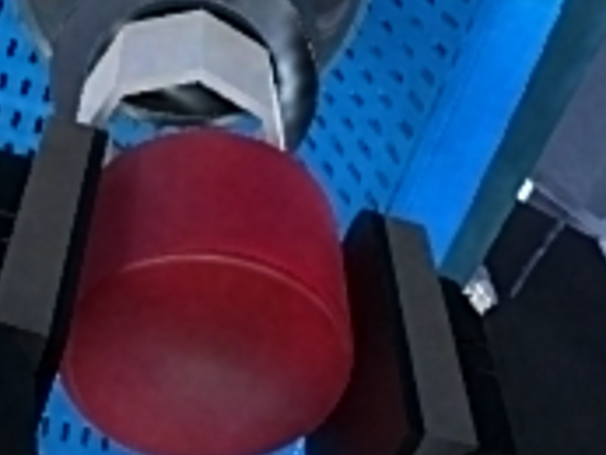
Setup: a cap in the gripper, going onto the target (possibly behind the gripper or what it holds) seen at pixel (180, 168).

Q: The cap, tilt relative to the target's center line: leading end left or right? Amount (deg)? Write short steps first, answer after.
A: Leading end at (205, 244)
20 mm back along its center line: (203, 364)
If it were straight, that would be at (206, 353)
The difference has a component of 2.8 px left
At about 10.31 px/mm, that's 2.8 / 10.31 = 0.3 mm
Its tail end leans asin(0.3 / 20) = 1° that way, so its leading end points right
Answer: 1 deg right
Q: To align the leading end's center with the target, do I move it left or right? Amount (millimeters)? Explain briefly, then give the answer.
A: Leading end at (205, 244), target at (180, 168)
Gap along the axis ≈ 3.5 mm
Pushed straight on, it lands at (205, 227)
Its miss has a component of 25.6 px right
Scale that way ≈ 8.98 px/mm
Offset = 25.6 / 8.98 = 2.9 mm
Answer: 2.9 mm left
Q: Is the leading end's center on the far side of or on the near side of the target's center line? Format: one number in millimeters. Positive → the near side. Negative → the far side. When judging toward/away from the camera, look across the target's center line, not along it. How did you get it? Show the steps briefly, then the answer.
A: Leading end at (205, 244), target at (180, 168)
Gap along the axis ≈ 3.5 mm
Pushed straight on, it lands at (205, 227)
Its miss has a component of 59.1 px to the far side
Scale that way ≈ 7.79 px/mm
Offset = 59.1 / 7.79 = 7.6 mm
Answer: -7.6
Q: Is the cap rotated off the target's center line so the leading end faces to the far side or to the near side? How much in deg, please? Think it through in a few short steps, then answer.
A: If it were straight, the cap would be seen about 32° from end-on
It's seen about 36° from end-on
Its tail end leans 36 - 32 = 4° to the far side, so its leading end points to the near side
Answer: 4 deg to the near side
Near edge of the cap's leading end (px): (207, 129)
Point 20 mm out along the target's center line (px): (177, 267)
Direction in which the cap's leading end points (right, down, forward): [-0.04, -0.54, 0.84]
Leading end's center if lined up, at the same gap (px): (179, 183)
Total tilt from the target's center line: 4 deg
